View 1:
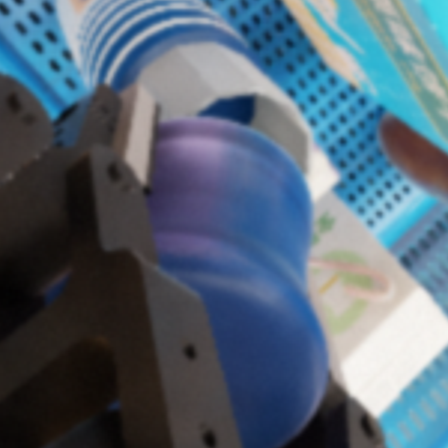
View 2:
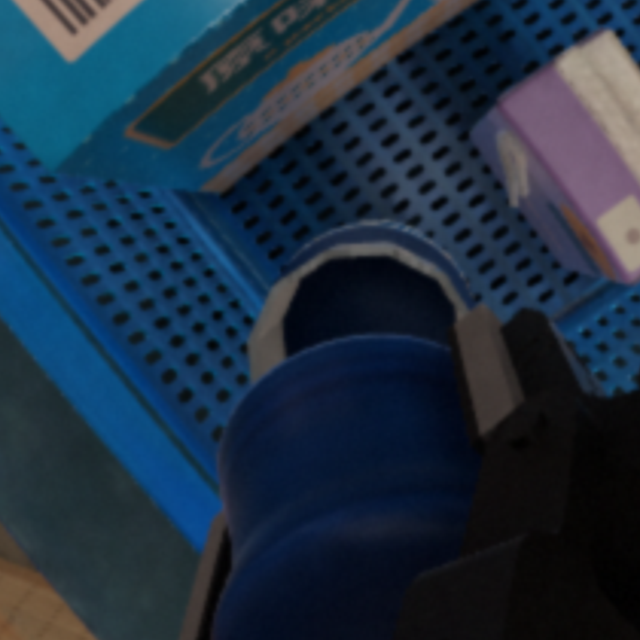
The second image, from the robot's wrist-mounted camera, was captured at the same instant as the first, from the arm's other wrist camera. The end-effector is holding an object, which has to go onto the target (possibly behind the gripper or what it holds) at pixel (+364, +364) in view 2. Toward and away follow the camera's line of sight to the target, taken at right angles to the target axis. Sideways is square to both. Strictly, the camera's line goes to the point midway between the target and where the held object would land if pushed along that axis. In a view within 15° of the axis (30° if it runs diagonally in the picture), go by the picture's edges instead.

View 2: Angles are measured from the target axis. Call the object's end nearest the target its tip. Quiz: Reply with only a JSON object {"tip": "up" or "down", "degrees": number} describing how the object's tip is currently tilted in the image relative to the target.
{"tip": "up", "degrees": 24.0}
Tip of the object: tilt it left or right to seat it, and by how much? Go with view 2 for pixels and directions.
Right by 9.8°
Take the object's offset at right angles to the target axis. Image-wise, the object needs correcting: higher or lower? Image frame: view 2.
Higher
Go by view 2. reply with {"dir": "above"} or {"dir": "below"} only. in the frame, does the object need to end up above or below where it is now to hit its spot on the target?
{"dir": "above"}
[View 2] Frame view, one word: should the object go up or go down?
up
